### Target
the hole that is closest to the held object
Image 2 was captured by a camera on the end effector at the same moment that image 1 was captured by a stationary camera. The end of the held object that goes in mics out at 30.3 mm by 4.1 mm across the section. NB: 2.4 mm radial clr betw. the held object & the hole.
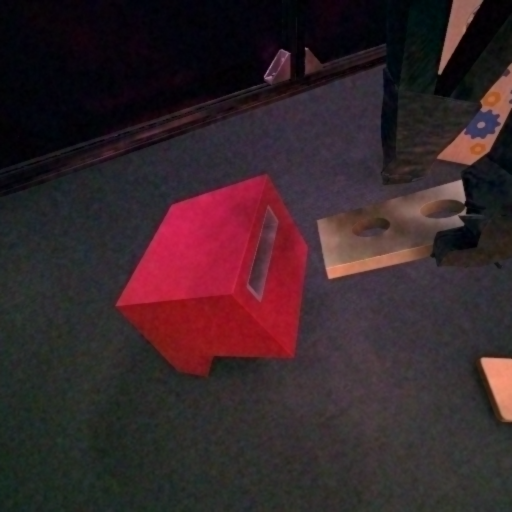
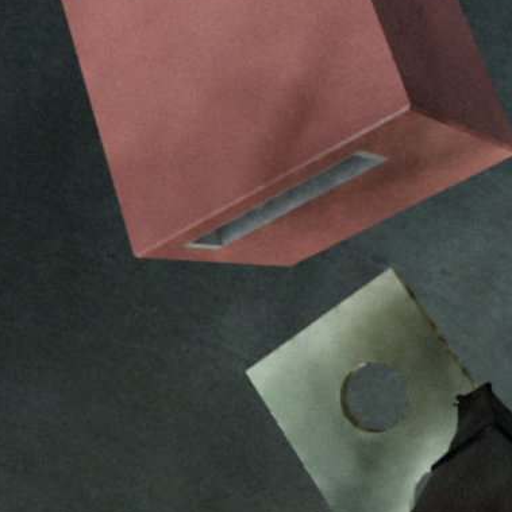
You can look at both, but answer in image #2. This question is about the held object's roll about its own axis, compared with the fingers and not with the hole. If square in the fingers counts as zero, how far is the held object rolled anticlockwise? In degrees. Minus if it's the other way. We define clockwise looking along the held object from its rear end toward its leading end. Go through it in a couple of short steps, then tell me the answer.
Across its leading end, its midline runs from x=249, y=370 to x=393, y=266
Square in the fingers, that would run from x=259, y=368 to x=385, y=266
So it's rolled about 15° clockwise
Final answer: -15

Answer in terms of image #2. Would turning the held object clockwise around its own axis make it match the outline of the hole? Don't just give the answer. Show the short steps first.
Across its leading end, its midline runs from x=249, y=370 to x=393, y=266
Matched to the hole, that would run from x=259, y=368 to x=385, y=266
So it's rolled about 14° clockwise
Final answer: no

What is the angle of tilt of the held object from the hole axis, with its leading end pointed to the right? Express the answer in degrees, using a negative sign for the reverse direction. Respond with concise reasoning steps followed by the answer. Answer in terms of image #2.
Leading end at x=320, y=319
20 mm back along its center line: x=387, y=421
If it were straight, that would be at x=359, y=435
The difference has a component of 31.1 px to the right
At about 6.24 px/mm, that's 31.1 / 6.24 = 5.0 mm
Its rear end leans asin(5.0 / 20) = 14° that way, so its leading end points to the left
Final answer: -14
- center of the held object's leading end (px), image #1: x=321, y=246
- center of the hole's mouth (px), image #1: x=264, y=249
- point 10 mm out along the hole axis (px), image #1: x=290, y=244
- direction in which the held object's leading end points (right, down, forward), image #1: [-0.93, 0.24, 0.26]
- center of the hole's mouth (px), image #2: x=283, y=203
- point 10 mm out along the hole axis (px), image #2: x=301, y=257
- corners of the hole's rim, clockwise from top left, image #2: x=189, y=243, x=354, y=154, x=381, y=162, x=222, y=245
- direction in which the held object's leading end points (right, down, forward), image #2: [-0.56, -0.80, 0.22]
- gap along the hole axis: 20.5 mm
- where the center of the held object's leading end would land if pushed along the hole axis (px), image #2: x=283, y=207
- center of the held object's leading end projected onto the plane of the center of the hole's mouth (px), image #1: x=266, y=255
